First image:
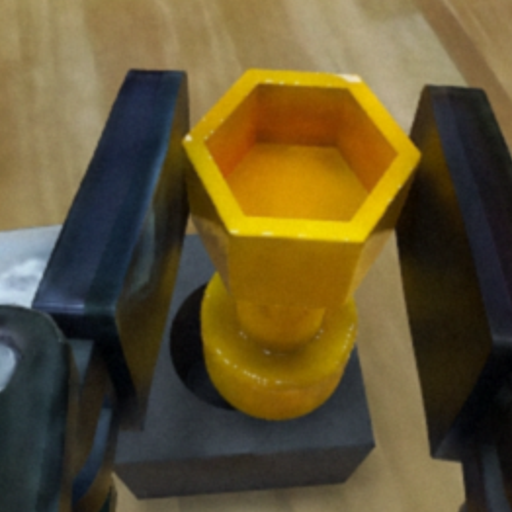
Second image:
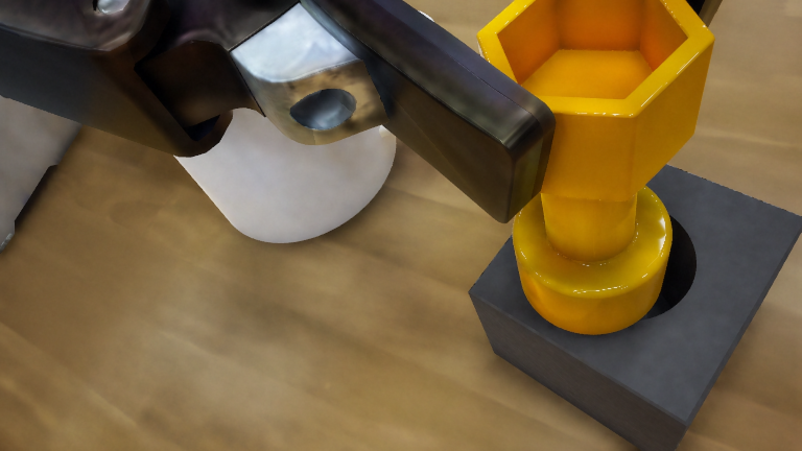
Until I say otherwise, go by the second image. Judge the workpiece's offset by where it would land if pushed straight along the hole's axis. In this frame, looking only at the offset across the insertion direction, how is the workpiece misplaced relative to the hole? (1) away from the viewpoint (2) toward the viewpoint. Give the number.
2

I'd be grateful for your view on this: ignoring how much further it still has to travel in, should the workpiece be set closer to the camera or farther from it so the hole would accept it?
farther

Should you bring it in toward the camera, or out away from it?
Out away from it

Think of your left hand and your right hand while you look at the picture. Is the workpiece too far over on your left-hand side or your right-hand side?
It's too far over on the left-hand side.
